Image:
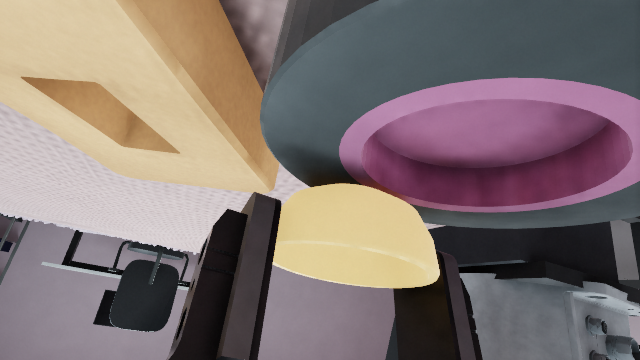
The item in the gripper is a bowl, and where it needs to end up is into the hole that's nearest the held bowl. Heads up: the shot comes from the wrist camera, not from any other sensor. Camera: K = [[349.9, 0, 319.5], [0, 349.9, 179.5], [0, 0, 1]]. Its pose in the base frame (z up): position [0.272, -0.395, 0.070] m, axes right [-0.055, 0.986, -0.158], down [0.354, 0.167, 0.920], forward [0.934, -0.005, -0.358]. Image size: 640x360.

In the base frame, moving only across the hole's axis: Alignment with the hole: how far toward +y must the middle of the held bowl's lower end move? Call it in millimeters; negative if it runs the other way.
22.4
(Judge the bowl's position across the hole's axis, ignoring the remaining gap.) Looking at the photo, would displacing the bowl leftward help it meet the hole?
No
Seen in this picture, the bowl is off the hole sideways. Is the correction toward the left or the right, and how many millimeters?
Toward the right, 29.6 mm
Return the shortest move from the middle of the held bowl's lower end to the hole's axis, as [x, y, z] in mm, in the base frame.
[-31.6, 22.4, 0.0]
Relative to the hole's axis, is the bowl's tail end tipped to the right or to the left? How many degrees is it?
Right, 1 deg
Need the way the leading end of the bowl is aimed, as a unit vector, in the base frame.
[0.08, 0.00, -1.00]
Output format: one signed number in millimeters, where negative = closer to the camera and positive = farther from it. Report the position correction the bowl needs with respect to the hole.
-25.0
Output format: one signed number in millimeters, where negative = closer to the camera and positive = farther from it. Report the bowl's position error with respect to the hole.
25.0
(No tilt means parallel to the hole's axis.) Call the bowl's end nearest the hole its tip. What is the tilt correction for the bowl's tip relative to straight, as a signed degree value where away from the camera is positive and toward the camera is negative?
-5°
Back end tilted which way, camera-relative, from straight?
Toward the camera.
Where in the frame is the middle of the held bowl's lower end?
(353, 202)
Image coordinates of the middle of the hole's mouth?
(477, 168)
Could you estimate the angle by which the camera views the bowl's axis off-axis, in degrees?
67 deg
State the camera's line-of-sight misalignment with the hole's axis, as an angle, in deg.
65 deg
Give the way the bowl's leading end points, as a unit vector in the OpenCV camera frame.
[0.16, -0.89, 0.43]
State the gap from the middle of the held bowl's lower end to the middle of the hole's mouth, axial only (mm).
2.2 mm
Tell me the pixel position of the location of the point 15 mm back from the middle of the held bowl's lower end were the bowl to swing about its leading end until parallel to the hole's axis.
(347, 252)
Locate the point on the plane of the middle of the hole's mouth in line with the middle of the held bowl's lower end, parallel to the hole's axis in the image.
(354, 196)
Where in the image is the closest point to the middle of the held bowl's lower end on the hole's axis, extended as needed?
(477, 177)
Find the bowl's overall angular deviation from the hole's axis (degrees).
5 deg
